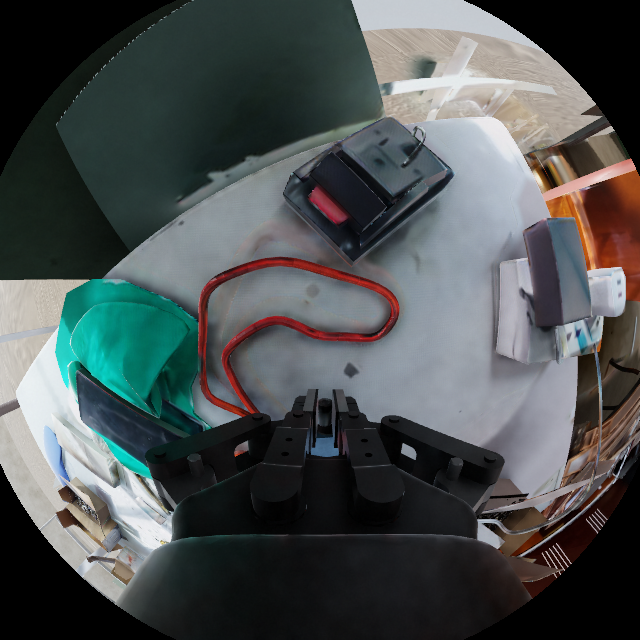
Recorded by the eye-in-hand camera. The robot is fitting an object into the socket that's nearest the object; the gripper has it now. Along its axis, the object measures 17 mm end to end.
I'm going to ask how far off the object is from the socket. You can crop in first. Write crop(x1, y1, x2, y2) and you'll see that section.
crop(280, 360, 380, 460)
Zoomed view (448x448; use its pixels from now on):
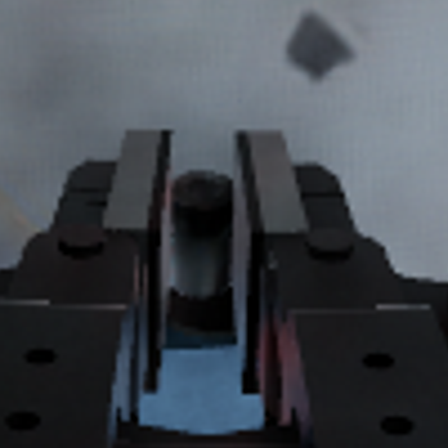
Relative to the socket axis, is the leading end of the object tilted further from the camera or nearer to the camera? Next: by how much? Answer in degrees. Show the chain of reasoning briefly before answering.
If it were straight, the object would be seen about 59° from end-on
It's seen about 52° from end-on
Its tail end leans 59 - 52 = 7° nearer to the camera, so its leading end points further from the camera
Answer: further, 7°
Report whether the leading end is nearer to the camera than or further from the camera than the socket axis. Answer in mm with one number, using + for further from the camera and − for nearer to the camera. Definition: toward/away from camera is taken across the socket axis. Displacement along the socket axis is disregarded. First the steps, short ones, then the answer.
Leading end at (199, 283), socket at (212, 306)
Gap along the axis ≈ 2.6 mm
Pushed straight in, it lands at (199, 298)
Its miss has a component of 8.2 px further from the camera
Scale that way ≈ 3.4 px/mm
Offset = 8.2 / 3.4 = 2.4 mm
Answer: 2.4
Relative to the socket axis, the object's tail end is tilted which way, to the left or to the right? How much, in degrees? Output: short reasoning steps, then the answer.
Leading end at (199, 283)
10 mm back along its center line: (201, 229)
If it were straight, that would be at (202, 225)
The difference has a component of 0.2 px to the left
At about 6.88 px/mm, that's 0.2 / 6.88 = 0.0 mm
Its tail end leans asin(0.0 / 10) = 0° that way
Answer: 0°
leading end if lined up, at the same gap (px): (213, 291)
